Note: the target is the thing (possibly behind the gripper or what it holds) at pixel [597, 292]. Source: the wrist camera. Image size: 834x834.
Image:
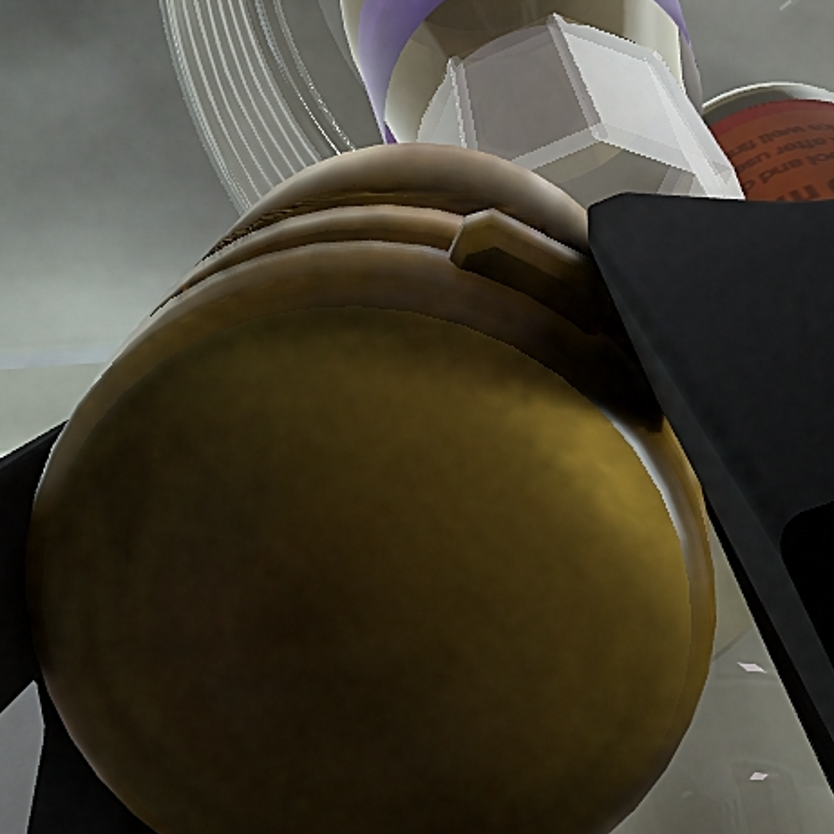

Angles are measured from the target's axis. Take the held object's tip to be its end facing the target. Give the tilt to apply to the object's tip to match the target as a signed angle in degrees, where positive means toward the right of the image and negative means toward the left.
-4°
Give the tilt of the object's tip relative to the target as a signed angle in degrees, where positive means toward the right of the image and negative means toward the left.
+4°
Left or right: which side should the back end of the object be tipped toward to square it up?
Right
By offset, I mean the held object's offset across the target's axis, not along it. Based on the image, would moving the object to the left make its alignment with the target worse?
Yes
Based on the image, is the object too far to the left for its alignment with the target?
Yes
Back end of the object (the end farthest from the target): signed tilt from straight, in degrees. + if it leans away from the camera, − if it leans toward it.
-12°
